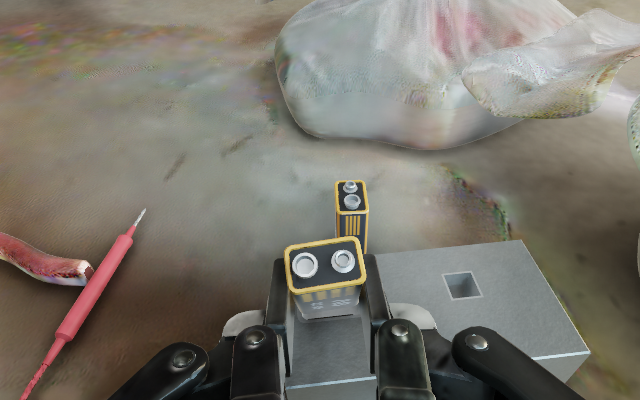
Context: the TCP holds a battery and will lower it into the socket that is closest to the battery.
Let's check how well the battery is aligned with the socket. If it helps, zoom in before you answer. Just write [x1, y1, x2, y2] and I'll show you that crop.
[190, 100, 440, 350]
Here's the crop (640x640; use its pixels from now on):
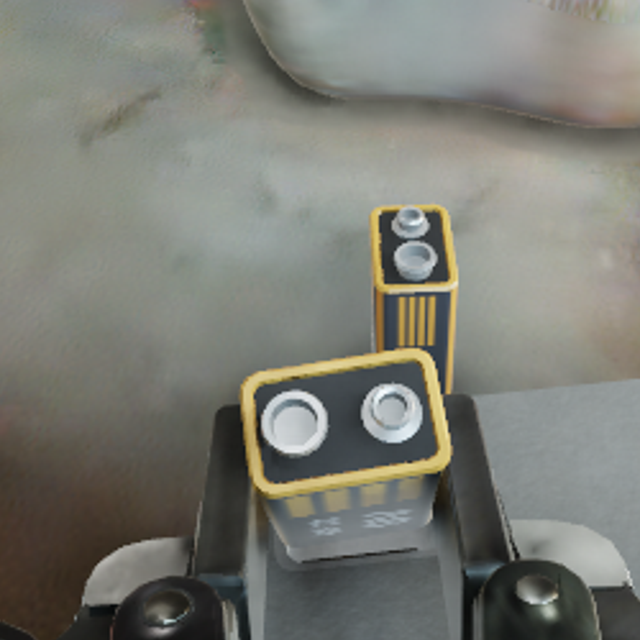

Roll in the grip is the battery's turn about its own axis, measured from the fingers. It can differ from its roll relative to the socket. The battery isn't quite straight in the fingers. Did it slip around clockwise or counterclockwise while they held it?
It slipped around counterclockwise, 7 degrees.

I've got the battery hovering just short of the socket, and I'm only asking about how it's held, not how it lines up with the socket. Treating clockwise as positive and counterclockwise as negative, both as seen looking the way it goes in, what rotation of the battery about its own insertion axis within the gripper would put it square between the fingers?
7°

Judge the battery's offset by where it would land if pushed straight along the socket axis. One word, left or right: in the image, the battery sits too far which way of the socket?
left

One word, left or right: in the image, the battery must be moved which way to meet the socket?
right

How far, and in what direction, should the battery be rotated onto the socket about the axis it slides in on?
2 degrees clockwise

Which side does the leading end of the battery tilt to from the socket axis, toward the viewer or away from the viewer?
away

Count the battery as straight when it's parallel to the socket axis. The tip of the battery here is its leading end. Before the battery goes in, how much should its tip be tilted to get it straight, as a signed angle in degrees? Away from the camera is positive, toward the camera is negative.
-23°
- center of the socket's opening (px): x=361, y=510
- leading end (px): x=350, y=488
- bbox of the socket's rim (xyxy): [280, 460, 448, 565]
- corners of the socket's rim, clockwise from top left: x=280, y=476, x=430, y=460, x=448, y=547, x=287, y=565
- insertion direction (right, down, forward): [0.04, 0.73, 0.68]
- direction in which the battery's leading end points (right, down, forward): [0.04, 0.40, 0.92]
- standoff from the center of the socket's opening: 7.0 mm
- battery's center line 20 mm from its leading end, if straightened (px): x=347, y=413
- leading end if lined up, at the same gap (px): x=361, y=487
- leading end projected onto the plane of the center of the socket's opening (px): x=351, y=511
